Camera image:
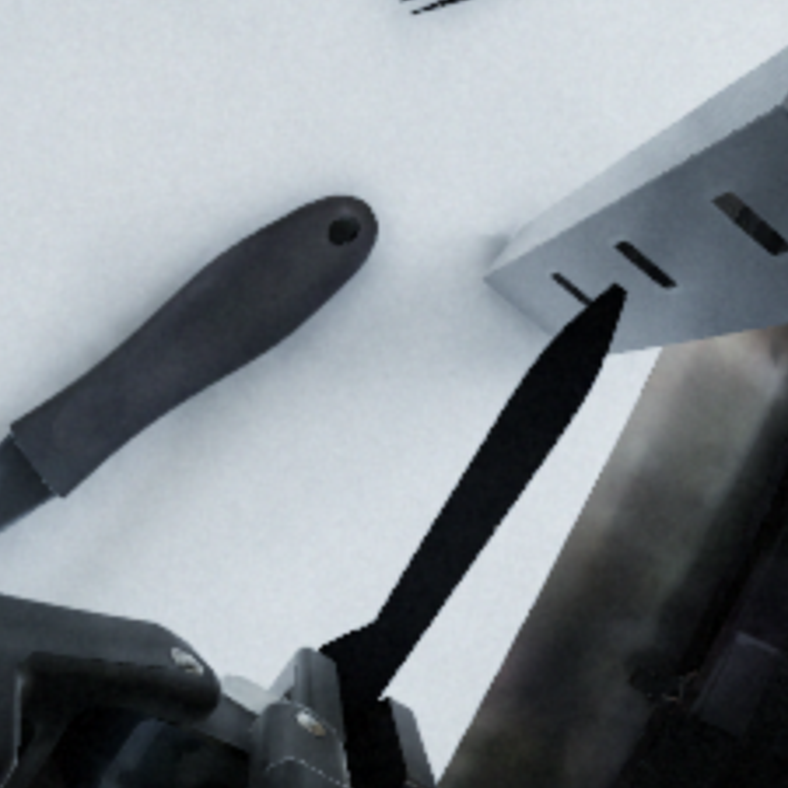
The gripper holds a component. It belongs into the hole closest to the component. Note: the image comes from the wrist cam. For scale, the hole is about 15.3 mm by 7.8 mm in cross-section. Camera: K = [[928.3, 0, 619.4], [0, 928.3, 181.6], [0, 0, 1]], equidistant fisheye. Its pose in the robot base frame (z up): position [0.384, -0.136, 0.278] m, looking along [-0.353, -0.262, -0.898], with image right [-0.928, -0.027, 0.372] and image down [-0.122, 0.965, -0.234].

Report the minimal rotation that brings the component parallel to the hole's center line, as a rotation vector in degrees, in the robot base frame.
[-10, 7, 0]

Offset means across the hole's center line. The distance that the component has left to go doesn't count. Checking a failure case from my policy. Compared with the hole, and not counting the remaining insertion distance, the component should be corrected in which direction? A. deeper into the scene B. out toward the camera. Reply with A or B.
B

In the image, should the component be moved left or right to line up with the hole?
Right

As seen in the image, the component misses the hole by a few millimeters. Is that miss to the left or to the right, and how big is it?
To the left, 1.7 mm

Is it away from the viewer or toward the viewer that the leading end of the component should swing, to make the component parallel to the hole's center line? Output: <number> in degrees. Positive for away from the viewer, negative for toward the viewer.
-12

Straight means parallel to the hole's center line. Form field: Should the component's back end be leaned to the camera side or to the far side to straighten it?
The back end should be leaned 12° to the far side.

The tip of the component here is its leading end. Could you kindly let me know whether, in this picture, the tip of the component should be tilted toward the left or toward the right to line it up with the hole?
The tip should be tilted toward the right.

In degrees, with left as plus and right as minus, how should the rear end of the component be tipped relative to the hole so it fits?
+3°

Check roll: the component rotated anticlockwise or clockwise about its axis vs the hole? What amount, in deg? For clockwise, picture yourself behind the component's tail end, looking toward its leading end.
Unclear from this view: probably between 2° anticlockwise and 38° anticlockwise. I'd look again from closer, or from another side.

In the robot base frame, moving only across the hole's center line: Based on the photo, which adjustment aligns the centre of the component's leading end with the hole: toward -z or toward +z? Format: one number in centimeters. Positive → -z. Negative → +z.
-0.73

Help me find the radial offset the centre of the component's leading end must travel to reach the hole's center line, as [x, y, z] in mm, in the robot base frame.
[0.0, 0.0, 7.3]

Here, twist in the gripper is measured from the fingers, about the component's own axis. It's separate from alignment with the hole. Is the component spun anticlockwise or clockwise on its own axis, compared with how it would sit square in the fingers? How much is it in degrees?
Hard to tell from this view: probably between 9° clockwise and 27° anticlockwise. A closer look or another angle would help.

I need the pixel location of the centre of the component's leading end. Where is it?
(619, 288)

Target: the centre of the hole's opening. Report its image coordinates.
(645, 265)

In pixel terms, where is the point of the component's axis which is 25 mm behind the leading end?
(564, 375)

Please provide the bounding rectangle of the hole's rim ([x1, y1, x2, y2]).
[612, 239, 679, 290]

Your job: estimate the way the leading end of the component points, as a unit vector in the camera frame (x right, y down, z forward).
[0.46, -0.66, 0.59]

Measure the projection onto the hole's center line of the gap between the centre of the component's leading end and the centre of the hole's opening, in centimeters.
0.51

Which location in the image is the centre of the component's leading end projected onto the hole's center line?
(632, 284)

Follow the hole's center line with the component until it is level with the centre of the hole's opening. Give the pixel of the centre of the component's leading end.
(632, 270)

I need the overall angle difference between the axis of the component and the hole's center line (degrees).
12
